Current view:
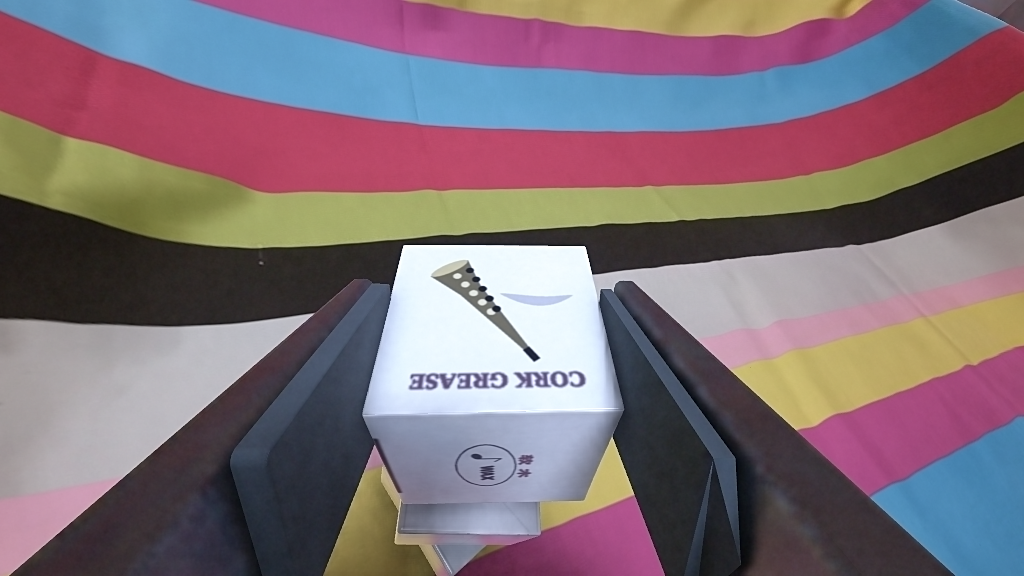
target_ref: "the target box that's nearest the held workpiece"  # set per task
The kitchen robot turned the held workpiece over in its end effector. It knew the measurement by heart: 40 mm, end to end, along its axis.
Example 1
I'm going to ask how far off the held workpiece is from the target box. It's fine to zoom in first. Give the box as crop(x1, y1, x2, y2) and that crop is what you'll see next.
crop(310, 166, 720, 576)
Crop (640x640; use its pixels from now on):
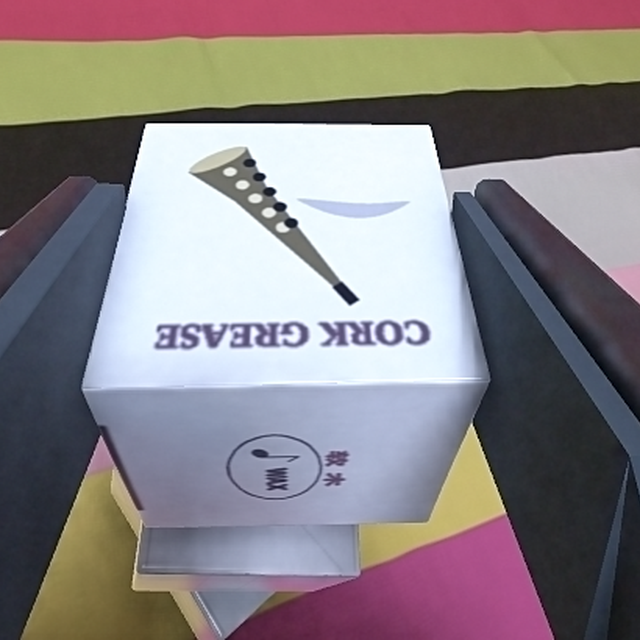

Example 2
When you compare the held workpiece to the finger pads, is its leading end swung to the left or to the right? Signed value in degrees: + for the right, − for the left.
0

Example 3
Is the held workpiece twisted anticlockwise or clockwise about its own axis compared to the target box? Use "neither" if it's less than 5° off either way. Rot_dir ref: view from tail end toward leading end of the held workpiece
neither

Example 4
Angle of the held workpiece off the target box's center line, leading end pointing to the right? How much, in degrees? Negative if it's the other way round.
13

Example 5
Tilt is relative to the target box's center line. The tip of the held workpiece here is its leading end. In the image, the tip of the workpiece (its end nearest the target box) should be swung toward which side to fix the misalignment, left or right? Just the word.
left

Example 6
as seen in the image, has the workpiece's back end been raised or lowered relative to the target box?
it's been raised.

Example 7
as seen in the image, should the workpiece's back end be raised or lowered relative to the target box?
it should be lowered.

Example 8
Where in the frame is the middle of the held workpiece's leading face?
x=288, y=394

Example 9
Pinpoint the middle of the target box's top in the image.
x=258, y=441

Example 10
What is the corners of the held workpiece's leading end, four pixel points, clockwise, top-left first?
x=179, y=294, x=395, y=293, x=429, y=524, x=143, y=529

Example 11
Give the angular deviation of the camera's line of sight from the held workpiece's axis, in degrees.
28°

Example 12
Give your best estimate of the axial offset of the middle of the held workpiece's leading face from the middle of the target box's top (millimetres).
28 mm

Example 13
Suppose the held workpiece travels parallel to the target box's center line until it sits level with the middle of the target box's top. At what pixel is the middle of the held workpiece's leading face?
x=255, y=440

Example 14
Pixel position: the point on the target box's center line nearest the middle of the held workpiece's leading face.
x=292, y=395

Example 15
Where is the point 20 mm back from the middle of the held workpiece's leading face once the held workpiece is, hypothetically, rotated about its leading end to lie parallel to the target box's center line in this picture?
x=321, y=346
